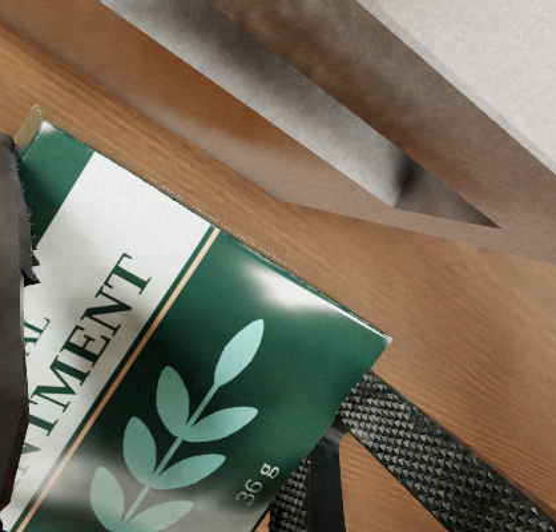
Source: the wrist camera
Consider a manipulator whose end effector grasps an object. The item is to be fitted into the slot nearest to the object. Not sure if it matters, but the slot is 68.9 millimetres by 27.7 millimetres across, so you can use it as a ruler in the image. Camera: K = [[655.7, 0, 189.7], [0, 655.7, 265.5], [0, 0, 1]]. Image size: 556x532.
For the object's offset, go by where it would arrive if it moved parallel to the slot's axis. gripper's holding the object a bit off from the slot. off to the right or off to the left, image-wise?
to the left

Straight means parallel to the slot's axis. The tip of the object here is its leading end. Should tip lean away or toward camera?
away

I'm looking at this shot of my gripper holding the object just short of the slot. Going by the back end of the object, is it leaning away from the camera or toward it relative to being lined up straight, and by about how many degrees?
Away from the camera, 7°

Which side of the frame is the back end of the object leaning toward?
Left

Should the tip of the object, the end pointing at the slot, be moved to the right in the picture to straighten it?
No

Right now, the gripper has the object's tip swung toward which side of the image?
Right
